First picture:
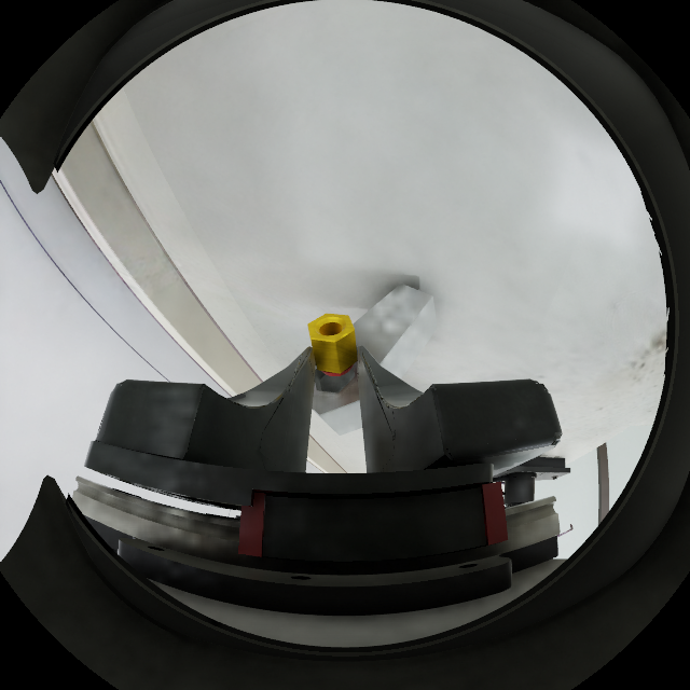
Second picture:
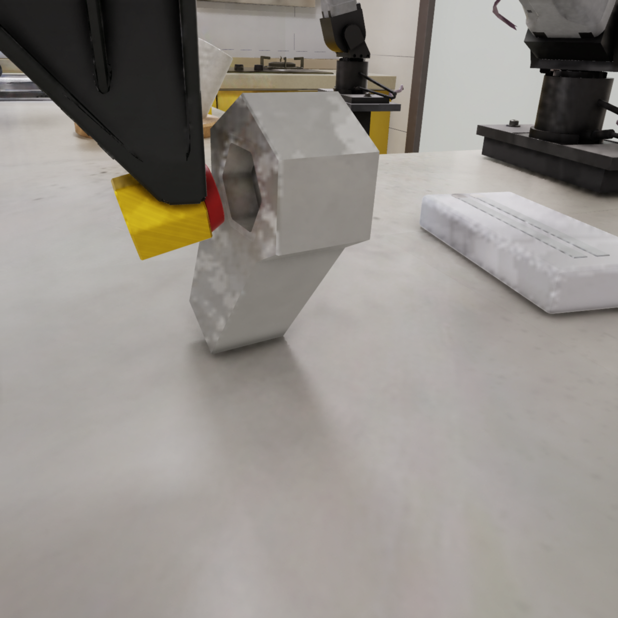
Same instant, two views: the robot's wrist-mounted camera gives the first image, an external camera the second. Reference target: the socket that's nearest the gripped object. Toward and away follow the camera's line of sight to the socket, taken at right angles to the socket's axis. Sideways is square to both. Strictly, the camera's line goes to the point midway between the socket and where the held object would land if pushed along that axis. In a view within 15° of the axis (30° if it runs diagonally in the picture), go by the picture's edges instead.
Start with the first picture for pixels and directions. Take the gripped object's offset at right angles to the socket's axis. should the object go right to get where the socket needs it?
no

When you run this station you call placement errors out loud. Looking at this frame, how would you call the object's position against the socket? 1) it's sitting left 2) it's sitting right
2

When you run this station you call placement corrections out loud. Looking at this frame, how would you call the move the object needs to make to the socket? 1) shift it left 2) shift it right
1

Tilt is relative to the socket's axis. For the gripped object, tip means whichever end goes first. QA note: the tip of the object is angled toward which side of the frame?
Left

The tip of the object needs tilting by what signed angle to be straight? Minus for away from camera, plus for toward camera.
-3°

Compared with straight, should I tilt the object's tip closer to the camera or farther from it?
Farther from the camera.
